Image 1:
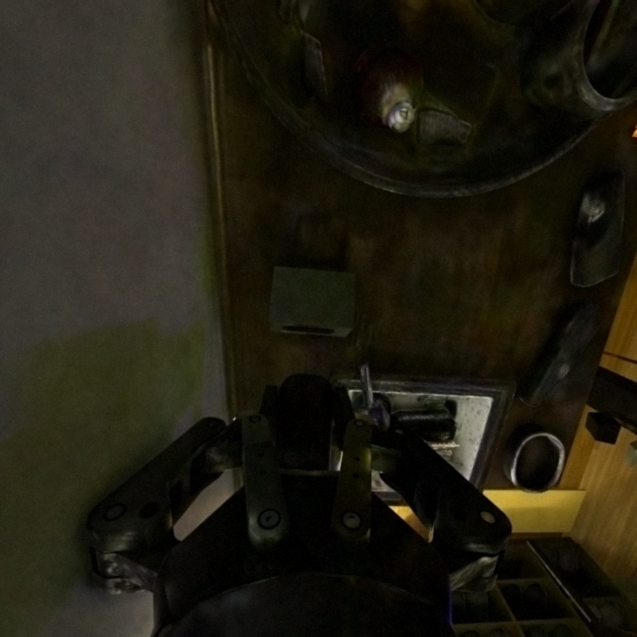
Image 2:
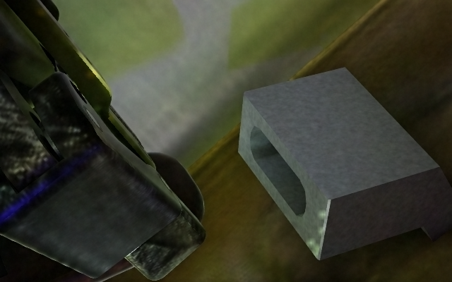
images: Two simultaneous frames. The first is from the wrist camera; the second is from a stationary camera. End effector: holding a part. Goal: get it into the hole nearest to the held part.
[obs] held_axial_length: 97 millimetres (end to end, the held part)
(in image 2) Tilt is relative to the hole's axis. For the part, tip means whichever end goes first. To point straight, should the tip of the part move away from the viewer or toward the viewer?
away
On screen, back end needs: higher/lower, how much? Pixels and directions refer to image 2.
Higher, 8°
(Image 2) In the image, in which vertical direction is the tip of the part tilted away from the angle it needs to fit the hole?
Up
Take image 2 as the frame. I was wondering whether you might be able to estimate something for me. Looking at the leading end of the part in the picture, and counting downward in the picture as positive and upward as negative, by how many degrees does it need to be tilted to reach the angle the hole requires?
+8°
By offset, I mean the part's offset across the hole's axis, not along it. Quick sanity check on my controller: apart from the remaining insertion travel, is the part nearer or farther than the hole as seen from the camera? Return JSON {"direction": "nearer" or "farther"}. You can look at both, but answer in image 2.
{"direction": "nearer"}
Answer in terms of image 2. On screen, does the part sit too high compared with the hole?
Yes
